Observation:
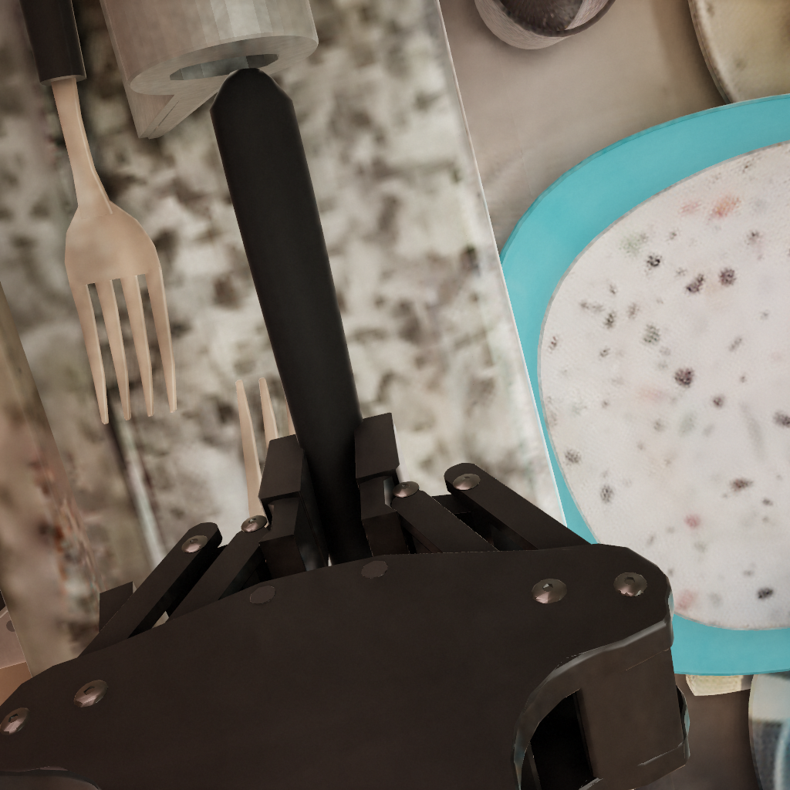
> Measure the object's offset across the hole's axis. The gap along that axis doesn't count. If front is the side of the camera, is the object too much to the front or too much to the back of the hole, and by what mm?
Too much to the back, 4.3 mm.
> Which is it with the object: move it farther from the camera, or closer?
Move it closer to the camera, 4.3 mm.
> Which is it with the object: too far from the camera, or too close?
Too far from the camera, 4.3 mm.
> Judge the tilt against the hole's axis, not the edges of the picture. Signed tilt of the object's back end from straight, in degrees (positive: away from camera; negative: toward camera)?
-14°
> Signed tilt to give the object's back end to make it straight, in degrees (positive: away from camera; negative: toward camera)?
+14°
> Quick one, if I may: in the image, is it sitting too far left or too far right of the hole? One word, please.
right
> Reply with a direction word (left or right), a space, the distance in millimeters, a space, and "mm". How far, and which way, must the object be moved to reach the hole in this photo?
left 3.0 mm
